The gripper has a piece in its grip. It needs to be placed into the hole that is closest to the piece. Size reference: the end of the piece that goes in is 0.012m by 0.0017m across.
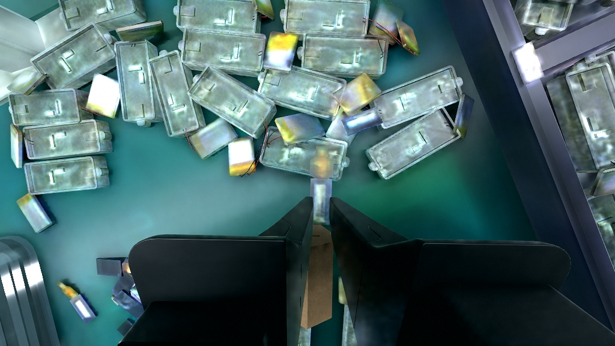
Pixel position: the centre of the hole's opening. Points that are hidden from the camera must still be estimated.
[308, 235]
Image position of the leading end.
[320, 224]
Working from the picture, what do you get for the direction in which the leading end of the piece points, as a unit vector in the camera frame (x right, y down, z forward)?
[-0.02, 1.00, 0.02]
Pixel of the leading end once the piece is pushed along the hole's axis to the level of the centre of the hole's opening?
[319, 240]
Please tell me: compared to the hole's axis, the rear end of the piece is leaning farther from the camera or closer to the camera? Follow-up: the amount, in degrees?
Farther, 2.4°
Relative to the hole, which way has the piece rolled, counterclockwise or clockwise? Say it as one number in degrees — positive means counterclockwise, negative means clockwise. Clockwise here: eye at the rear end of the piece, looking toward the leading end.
-6.1
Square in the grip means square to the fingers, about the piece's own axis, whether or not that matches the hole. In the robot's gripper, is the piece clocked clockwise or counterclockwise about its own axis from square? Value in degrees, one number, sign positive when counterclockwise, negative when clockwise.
-7.2
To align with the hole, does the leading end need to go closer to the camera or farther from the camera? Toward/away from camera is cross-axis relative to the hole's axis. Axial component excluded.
Farther
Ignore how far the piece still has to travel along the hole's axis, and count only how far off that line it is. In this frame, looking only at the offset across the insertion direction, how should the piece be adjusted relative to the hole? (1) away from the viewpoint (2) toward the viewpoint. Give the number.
1
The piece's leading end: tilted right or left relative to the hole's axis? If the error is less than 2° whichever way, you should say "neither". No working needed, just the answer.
neither
